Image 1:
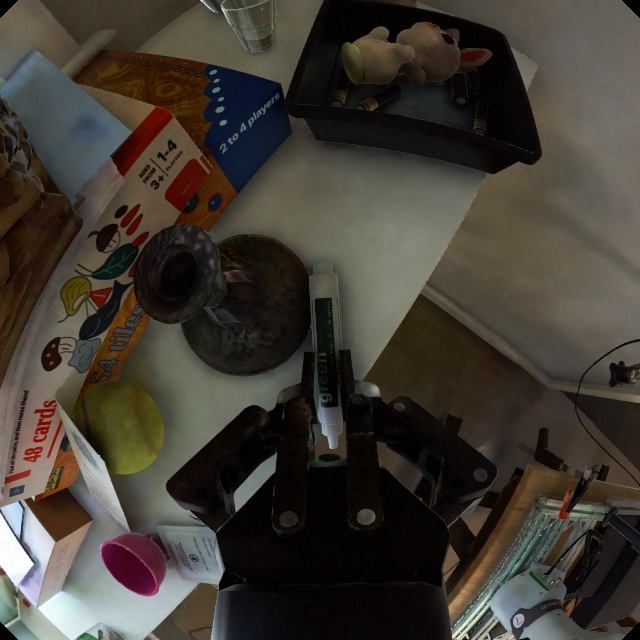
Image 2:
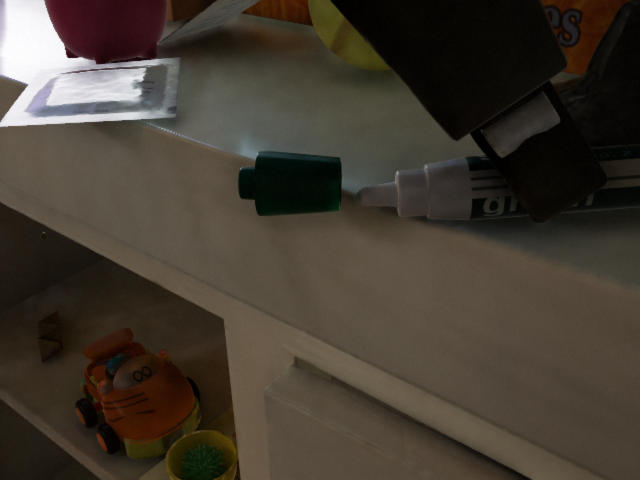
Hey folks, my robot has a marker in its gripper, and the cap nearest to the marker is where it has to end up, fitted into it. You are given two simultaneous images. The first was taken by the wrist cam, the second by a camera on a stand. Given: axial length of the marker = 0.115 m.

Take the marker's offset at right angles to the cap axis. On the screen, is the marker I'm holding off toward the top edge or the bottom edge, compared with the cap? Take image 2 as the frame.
bottom
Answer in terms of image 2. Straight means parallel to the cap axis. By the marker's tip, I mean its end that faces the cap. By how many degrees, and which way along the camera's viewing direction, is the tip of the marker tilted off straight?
2° toward the camera
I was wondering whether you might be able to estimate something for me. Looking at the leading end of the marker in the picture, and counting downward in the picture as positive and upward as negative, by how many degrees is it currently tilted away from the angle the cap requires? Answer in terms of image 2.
+5°
